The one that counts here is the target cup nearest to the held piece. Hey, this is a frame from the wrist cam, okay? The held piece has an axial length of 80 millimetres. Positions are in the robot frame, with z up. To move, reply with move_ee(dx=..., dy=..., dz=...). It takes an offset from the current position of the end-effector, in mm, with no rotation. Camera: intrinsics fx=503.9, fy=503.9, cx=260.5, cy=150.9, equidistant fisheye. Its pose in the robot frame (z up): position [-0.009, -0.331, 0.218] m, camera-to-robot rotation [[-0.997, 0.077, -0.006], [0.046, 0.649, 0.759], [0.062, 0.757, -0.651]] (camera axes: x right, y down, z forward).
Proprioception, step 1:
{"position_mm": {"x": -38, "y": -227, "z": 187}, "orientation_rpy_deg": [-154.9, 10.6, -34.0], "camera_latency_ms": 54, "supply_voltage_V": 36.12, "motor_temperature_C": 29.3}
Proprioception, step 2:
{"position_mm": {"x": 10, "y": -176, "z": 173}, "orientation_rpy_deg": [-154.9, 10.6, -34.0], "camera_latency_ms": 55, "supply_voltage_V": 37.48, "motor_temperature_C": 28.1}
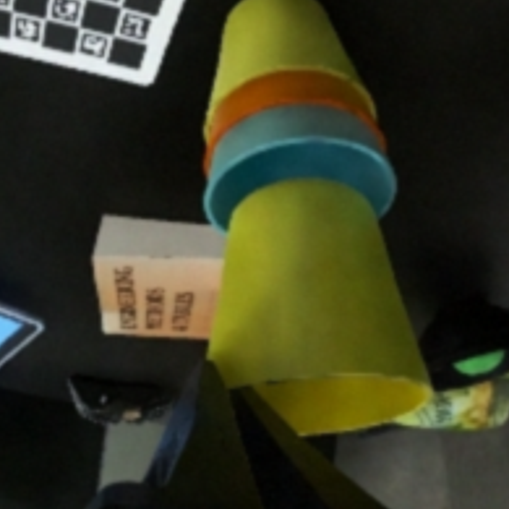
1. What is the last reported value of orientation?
[-154.9, 10.6, -34.0]
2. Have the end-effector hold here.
move_ee(dx=0, dy=0, dz=0)
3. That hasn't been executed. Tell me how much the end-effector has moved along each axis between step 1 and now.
{"x": 48, "y": 51, "z": -14}
